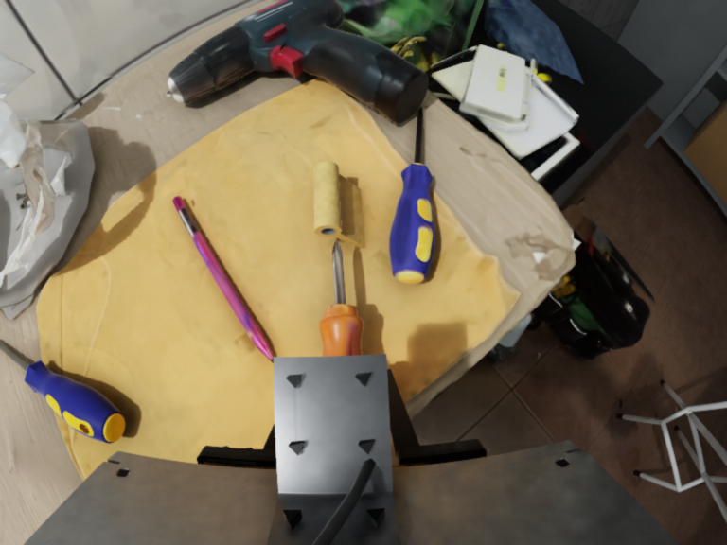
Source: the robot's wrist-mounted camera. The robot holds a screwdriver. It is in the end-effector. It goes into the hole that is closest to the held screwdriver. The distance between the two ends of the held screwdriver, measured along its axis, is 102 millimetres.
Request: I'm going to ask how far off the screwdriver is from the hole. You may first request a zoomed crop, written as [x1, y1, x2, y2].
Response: [290, 210, 390, 310]
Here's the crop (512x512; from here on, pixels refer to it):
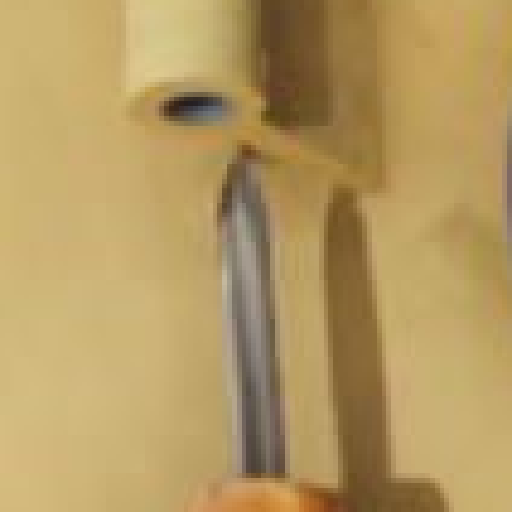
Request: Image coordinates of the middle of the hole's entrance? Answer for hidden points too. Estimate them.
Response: (196, 108)
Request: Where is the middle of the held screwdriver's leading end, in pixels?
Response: (240, 154)
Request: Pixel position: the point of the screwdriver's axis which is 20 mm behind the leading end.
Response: (246, 322)
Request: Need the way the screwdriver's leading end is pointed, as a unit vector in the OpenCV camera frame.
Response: [-0.06, -0.94, 0.35]
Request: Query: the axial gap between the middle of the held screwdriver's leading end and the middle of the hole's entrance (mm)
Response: 5.9
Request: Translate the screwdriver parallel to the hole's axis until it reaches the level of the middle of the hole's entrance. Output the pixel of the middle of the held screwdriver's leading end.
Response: (237, 107)
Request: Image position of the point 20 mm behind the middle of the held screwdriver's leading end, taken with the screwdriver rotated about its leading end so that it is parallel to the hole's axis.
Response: (248, 323)
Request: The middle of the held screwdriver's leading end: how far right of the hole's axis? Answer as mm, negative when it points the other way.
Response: 4.7
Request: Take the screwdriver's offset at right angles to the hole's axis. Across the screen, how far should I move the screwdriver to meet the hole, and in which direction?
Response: 4.7 mm to the left
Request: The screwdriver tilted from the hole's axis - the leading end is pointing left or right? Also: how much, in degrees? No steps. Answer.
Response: 0°
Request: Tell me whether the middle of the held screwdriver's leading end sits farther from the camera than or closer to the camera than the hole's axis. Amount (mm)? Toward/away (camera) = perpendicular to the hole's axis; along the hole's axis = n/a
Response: 0.1 mm farther
